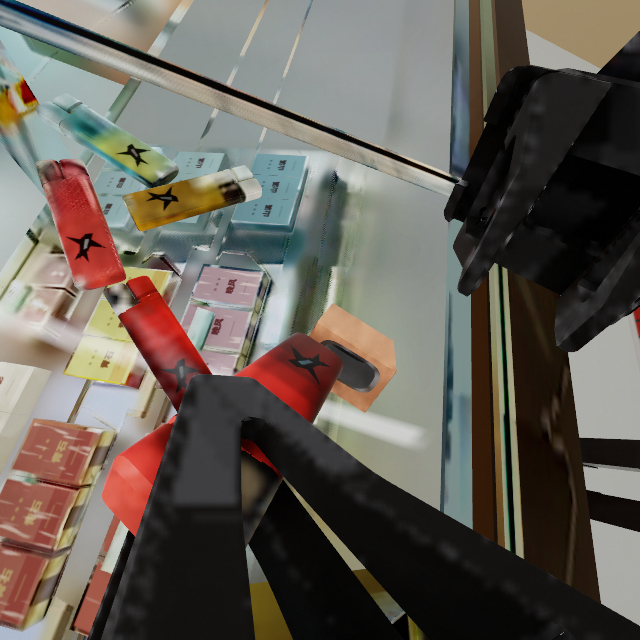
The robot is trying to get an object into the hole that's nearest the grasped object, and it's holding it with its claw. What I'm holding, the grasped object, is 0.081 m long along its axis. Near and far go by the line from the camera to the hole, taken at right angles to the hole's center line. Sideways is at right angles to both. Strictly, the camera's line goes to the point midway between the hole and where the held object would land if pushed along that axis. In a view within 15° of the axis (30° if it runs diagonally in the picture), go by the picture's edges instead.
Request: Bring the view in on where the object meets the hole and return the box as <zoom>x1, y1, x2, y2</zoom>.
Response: <zoom>220, 270, 390, 440</zoom>
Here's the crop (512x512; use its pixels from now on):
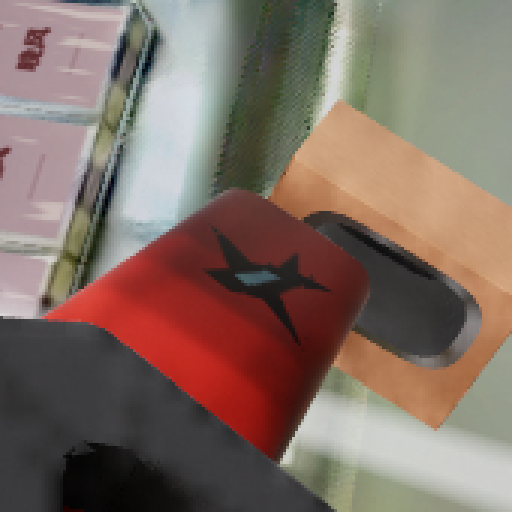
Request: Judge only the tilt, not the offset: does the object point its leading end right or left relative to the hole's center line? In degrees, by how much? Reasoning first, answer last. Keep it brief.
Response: Leading end at (290, 251)
30 mm back along its center line: (207, 344)
If it were straight, that would be at (227, 360)
The difference has a component of 24.3 px left
At about 10.15 px/mm, that's 24.3 / 10.15 = 2.4 mm
Its back end leans asin(2.4 / 30) = 5° that way, so its leading end points right
Final answer: 5 degrees right
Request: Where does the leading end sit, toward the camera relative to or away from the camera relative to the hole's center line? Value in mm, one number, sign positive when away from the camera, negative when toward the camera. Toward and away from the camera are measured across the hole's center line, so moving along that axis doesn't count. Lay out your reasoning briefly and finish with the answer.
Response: Leading end at (290, 251), hole at (379, 291)
Gap along the axis ≈ 14.8 mm
Pushed straight in, it lands at (311, 215)
Its miss has a component of 42.7 px toward the camera
Scale that way ≈ 6.36 px/mm
Offset = 42.7 / 6.36 = 6.7 mm
Final answer: -6.7
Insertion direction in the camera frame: [0.20, -0.25, 0.95]
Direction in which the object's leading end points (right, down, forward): [0.26, -0.20, 0.94]
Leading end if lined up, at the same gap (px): (366, 335)
